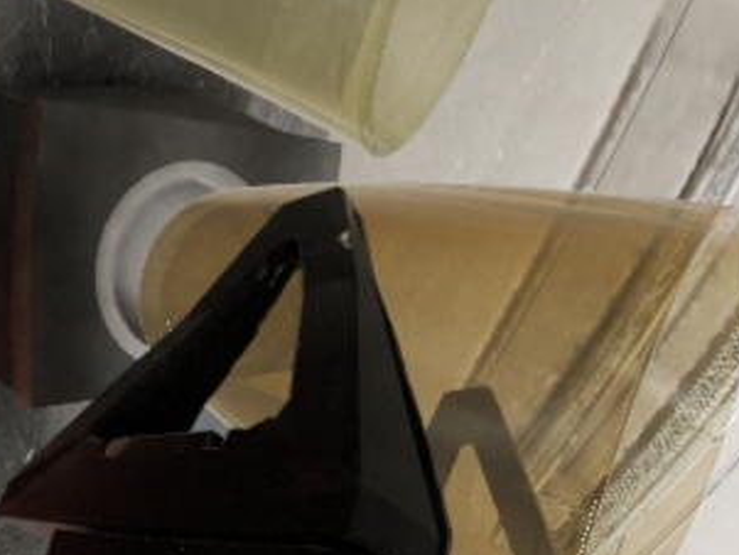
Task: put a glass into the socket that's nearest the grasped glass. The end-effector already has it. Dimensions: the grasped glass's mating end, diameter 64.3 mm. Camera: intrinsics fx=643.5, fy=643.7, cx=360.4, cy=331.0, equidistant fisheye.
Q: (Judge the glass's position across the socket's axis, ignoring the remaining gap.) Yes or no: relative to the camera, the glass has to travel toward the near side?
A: No
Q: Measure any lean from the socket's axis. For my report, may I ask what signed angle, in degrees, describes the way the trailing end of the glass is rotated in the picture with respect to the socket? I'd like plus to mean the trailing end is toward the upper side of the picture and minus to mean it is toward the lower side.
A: -2°
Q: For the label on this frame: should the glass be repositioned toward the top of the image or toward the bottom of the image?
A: Top
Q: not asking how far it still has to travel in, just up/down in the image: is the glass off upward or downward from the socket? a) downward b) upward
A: a
